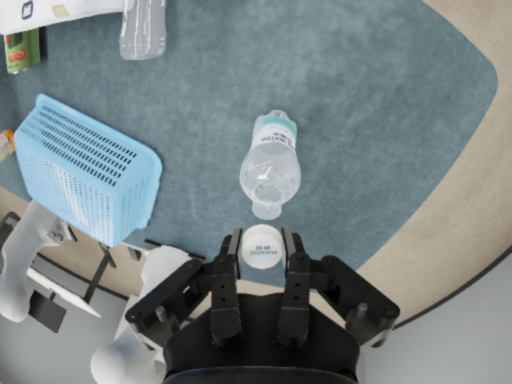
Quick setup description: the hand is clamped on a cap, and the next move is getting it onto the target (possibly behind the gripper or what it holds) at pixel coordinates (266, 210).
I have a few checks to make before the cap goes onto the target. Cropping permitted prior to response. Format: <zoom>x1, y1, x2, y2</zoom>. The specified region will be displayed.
<zoom>210, 180, 310, 280</zoom>
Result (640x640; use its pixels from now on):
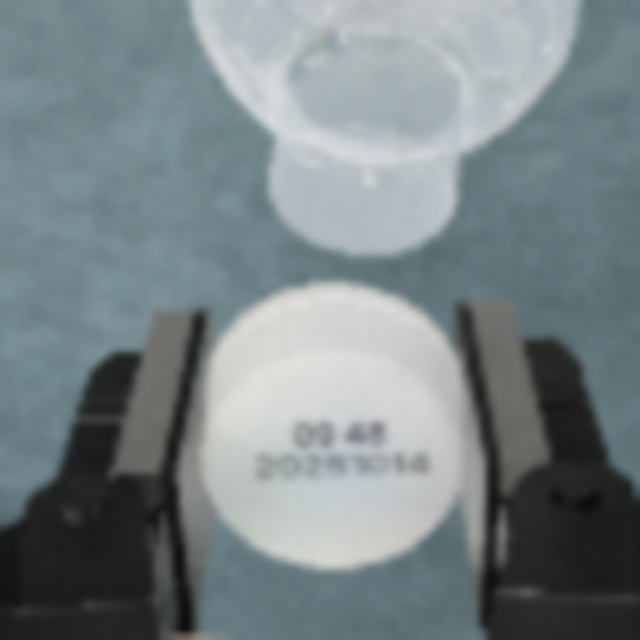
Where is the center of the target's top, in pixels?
(362, 192)
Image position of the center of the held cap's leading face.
(334, 397)
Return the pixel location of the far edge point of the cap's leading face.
(324, 502)
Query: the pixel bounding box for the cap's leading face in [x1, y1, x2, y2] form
[204, 283, 463, 502]
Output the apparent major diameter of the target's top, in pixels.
188 px
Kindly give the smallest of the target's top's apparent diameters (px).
130 px
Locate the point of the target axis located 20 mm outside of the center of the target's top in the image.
(348, 309)
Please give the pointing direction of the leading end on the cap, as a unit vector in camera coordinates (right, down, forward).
[0.03, -0.33, 0.94]
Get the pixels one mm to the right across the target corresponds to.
7.6
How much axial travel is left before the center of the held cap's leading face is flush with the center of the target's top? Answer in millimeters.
33.5 mm
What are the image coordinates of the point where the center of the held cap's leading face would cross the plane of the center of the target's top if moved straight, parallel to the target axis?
(358, 193)
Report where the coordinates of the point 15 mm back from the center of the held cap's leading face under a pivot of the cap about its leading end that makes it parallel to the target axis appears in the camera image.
(320, 505)
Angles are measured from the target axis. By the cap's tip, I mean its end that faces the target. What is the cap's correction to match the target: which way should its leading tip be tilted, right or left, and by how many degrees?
Right, 4 degrees
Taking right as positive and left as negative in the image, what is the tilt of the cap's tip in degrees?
-4°
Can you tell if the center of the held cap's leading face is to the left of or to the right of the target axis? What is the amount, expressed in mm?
left, 0.5 mm
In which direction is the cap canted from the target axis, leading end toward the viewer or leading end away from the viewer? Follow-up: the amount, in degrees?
away, 23 deg
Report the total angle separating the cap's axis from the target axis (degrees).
23 deg
